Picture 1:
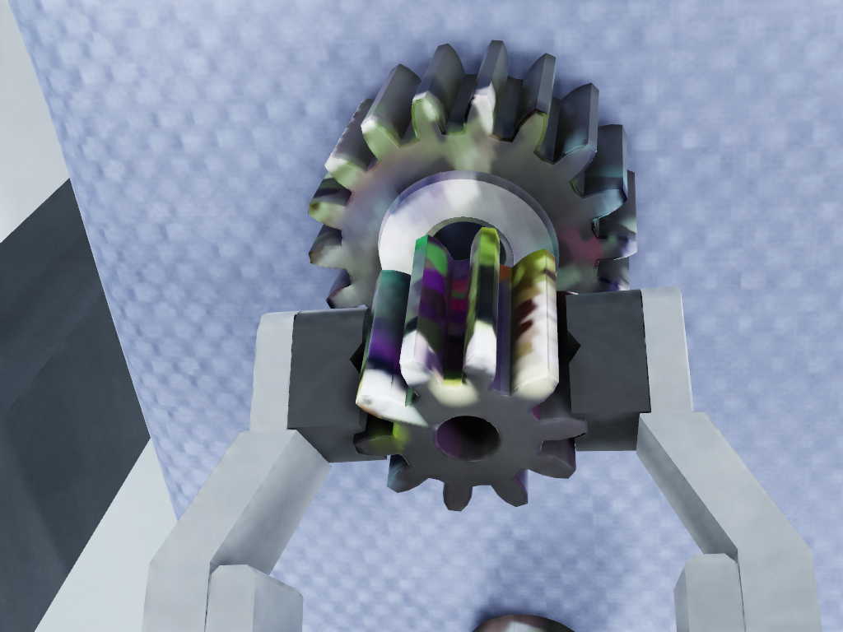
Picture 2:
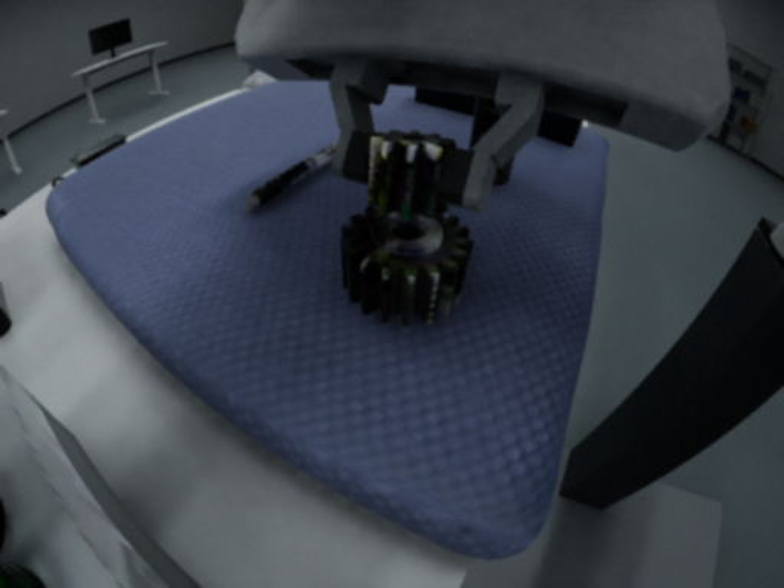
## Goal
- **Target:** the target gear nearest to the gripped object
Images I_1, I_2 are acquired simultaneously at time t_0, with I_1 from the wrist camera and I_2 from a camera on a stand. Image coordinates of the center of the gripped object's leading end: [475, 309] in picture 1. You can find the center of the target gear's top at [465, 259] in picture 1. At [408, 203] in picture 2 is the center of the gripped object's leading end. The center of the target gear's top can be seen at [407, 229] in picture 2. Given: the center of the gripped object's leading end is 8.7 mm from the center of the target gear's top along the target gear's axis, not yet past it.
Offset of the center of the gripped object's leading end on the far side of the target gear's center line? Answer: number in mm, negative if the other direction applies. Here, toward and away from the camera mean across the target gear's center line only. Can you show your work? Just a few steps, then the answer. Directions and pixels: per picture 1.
Picture 1: leading end at [475, 309], target gear at [465, 259]
Picture 2: leading end at [408, 203], target gear at [407, 229]
Let g be the gap along the axis, d the offset away from picture 1's camera, and s the offset to the right in picture 1
s ≈ 3.0 mm
In picture 1 it looks 6.6 mm out along the axis: 0.51 g + 0.86 d - 0.02 s = 6.6
In picture 2 it looks 9.4 mm out along the axis: 0.82 g + 0.43 d + 0.37 s = 9.4
Solving: g = 8.8 mm, d = 2.5 mm
Answer: 2.5
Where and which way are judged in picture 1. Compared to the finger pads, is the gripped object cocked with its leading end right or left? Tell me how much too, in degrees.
0°
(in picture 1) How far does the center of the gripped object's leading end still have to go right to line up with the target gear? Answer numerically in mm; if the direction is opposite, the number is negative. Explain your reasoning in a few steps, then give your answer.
Leading end at [475, 309], target gear at [465, 259]
Gap along the axis ≈ 8.7 mm
Pushed straight on, it lands at [481, 279]
Its miss has a component of 19.9 px right
Scale that way ≈ 6.64 px/mm
Offset = 19.9 / 6.64 = 3.0 mm
Answer: -3.0
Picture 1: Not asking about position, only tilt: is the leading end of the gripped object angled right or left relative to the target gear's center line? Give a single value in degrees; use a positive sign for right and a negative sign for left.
-6
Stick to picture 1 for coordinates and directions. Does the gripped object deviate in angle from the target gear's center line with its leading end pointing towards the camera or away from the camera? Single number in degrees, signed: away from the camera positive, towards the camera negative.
-7
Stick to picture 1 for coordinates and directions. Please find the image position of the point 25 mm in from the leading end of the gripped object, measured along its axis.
[467, 439]
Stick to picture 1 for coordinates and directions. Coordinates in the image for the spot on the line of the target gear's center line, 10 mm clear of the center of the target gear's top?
[457, 294]
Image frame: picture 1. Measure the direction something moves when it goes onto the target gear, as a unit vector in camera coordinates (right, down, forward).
[0.16, -0.54, 0.83]
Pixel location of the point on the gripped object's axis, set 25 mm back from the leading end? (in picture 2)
[414, 137]
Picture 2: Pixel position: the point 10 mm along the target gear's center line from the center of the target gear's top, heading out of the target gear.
[409, 206]
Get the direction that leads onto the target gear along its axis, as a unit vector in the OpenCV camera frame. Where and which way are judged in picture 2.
[-0.04, 0.70, 0.71]
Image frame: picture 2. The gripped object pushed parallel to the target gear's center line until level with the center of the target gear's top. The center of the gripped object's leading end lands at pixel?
[406, 223]
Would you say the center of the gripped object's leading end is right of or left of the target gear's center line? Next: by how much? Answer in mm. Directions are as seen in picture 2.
left, 0.5 mm
